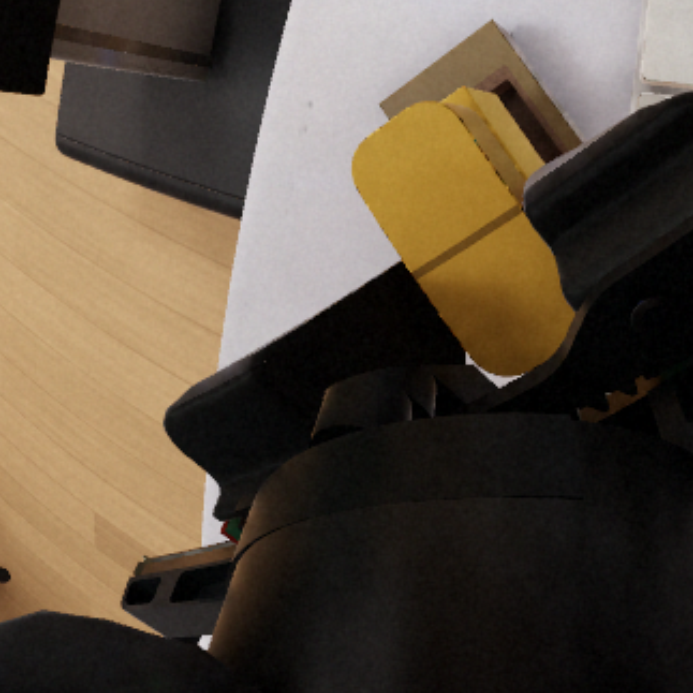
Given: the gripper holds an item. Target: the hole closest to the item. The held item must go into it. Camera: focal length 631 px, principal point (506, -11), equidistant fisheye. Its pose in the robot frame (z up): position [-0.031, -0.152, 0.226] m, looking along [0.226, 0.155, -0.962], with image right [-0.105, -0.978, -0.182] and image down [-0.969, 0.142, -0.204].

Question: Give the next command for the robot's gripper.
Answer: Shift the item 0.004 m toward the top of the picture. Then guide it straight in.
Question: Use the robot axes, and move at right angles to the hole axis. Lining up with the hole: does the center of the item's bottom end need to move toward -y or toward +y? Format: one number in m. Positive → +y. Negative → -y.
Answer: -0.001
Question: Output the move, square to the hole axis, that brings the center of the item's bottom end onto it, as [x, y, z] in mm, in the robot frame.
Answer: [4.1, -0.9, 0.0]
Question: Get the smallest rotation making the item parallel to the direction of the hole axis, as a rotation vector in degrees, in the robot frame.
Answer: [0, 0, 0]
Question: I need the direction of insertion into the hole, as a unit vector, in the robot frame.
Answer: [0.00, 0.00, -1.00]
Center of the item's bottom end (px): (514, 207)
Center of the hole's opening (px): (525, 186)
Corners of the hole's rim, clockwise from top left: (431, 134), (507, 78), (624, 237), (543, 292)
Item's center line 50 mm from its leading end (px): (473, 237)
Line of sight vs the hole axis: 10.6 deg
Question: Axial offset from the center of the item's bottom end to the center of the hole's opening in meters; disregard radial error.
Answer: Hard to tell when looking along the axis: about 0.017 to 0.038 m. A look from the side would help.
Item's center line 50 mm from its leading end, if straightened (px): (473, 238)
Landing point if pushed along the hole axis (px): (524, 199)
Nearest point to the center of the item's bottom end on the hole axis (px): (515, 193)
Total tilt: 0.1 deg
